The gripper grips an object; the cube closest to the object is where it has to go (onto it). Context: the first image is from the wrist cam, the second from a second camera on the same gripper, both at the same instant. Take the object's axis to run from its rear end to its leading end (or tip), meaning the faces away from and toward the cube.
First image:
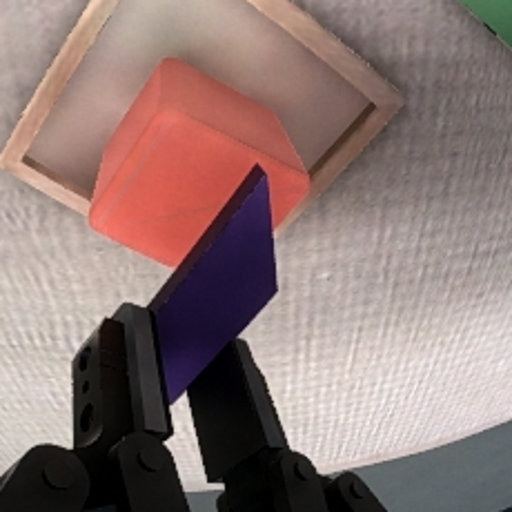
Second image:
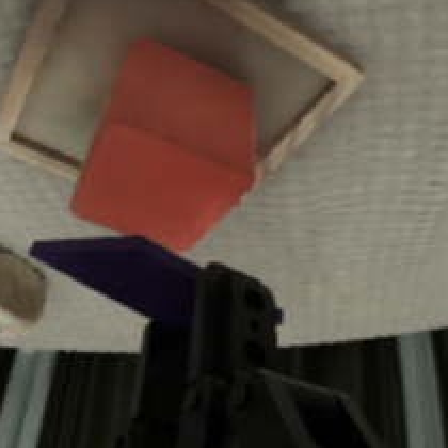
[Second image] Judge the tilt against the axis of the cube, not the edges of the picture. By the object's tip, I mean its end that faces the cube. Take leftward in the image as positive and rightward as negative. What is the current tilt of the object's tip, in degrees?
-6.5°

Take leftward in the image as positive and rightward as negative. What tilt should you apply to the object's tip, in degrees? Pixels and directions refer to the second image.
6.5°

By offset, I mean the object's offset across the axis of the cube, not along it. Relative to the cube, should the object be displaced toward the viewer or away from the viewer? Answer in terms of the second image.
Away from the viewer

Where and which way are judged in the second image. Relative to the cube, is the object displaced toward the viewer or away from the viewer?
Toward the viewer

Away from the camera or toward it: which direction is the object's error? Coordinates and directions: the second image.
Toward the camera.

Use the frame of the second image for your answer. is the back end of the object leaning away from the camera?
no

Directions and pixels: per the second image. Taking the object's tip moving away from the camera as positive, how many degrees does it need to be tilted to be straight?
-10.2°

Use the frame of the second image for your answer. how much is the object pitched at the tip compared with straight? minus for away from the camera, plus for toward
-10.2°

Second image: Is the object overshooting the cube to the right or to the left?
right

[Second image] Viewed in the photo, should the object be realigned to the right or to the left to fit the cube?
Left
